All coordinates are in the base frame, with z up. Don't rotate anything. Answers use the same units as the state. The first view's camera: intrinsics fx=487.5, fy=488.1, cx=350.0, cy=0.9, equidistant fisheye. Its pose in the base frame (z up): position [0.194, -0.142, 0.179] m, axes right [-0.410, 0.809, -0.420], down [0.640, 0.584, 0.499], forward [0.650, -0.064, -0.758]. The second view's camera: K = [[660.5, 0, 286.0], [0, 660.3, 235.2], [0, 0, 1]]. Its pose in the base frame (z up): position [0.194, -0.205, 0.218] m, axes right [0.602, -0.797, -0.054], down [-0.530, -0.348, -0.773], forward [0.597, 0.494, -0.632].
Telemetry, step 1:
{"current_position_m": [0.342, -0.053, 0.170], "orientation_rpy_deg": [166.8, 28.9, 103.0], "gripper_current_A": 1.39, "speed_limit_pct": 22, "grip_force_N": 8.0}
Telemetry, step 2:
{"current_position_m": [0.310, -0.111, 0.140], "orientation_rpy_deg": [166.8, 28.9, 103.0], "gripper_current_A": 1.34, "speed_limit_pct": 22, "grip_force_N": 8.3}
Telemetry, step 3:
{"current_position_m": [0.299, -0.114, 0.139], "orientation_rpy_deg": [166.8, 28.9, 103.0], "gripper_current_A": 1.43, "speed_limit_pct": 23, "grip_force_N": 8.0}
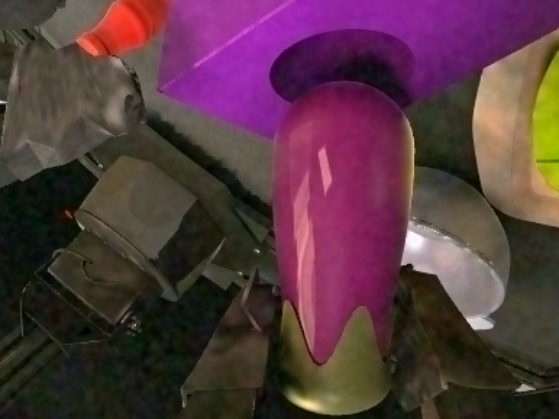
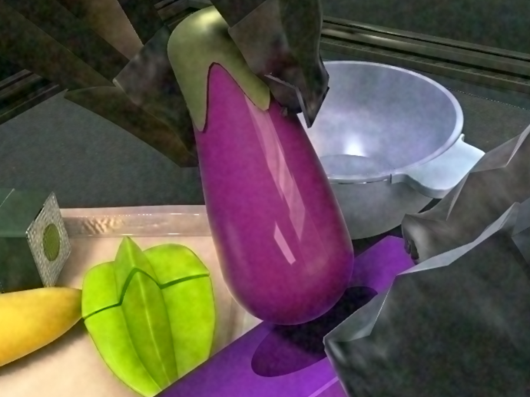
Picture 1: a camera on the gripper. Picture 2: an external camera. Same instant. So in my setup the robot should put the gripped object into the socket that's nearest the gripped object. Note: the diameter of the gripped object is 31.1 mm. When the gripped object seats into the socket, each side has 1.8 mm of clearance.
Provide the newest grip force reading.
8.0 N
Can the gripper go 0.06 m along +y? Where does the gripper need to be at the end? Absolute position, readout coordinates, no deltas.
[0.299, -0.054, 0.139]
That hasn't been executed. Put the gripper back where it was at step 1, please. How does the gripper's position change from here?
[0.043, 0.061, 0.031]
